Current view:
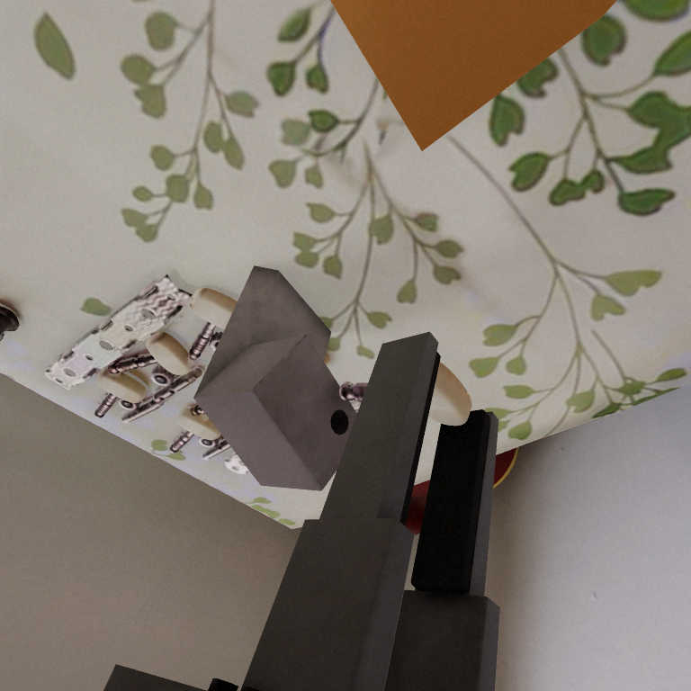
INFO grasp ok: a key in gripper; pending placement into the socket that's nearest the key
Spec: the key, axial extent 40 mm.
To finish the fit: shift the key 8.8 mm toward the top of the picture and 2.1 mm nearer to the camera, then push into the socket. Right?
No. That move goes the wrong way. Swing the key's back end 4° toward the top of the picture, pivoting on its leading end. Shift the key 8.8 mm toward the bottom of the picture and 2.1 mm nearer to the camera. Then push it straight in.
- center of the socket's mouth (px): [339, 422]
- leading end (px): [345, 391]
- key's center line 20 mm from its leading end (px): [398, 391]
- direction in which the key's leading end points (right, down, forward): [-0.71, 0.06, 0.70]
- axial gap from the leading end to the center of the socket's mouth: 0.9 mm
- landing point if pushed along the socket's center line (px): [342, 391]
